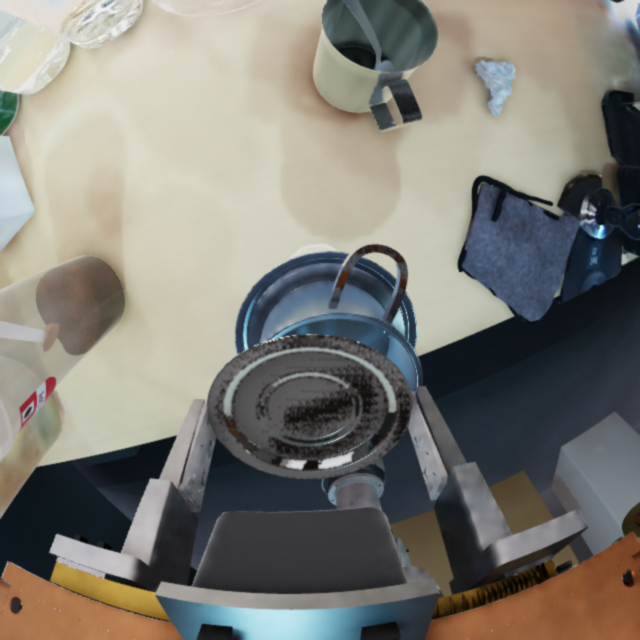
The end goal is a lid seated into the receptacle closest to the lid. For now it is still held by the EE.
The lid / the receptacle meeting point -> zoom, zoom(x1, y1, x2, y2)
zoom(150, 190, 530, 570)
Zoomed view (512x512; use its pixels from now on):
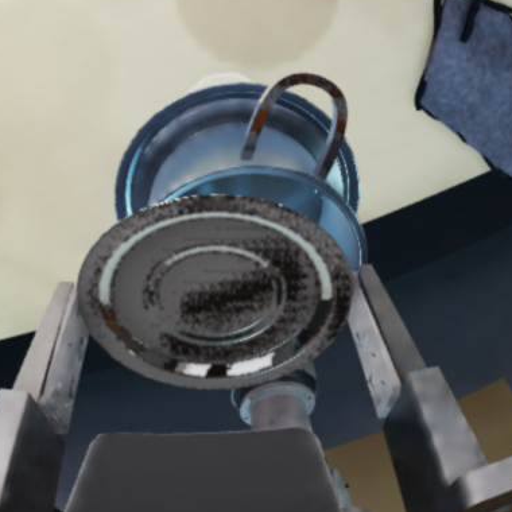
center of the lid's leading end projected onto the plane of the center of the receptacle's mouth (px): [214, 282]
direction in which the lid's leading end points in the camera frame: [-0.04, -0.48, 0.87]
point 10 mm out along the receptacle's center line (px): [253, 301]
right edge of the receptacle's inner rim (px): [359, 265]
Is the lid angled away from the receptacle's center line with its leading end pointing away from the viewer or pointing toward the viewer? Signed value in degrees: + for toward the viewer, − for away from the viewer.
+6
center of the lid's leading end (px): [215, 294]
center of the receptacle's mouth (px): [250, 279]
